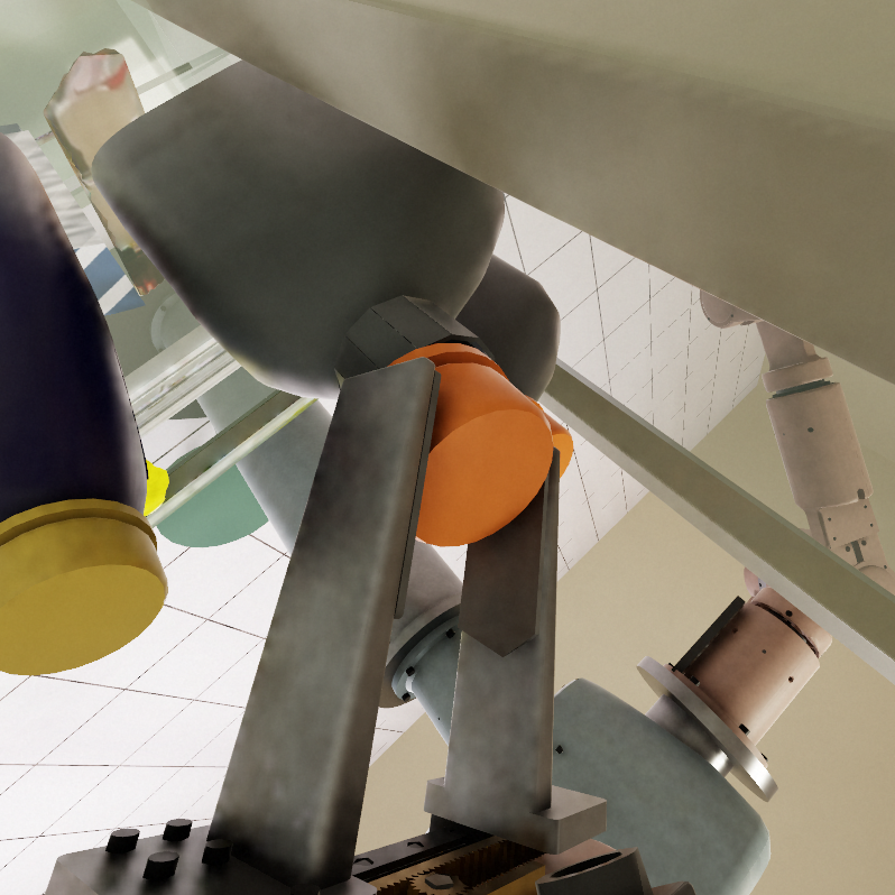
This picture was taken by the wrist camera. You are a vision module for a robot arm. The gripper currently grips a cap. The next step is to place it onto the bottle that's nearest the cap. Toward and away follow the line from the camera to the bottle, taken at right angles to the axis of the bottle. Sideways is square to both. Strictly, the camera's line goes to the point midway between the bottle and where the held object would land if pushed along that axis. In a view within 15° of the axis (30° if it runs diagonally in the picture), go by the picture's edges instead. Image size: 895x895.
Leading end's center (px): [432, 419]
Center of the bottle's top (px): [441, 398]
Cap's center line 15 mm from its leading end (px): [458, 450]
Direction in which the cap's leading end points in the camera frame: [-0.53, -0.52, 0.67]
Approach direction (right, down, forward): [-0.63, -0.54, 0.55]
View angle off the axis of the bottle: 50°
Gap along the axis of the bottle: 0.0052 m
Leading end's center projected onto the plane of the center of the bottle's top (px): [421, 409]
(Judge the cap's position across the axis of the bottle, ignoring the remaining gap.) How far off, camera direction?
2.7 mm too close to the camera.
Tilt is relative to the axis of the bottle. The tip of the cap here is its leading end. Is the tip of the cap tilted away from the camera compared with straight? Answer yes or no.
yes
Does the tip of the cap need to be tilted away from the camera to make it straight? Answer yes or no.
no
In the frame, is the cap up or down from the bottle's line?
It's down from the line in the frame.
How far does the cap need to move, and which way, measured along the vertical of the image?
5.9 mm toward the top
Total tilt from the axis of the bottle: 9°
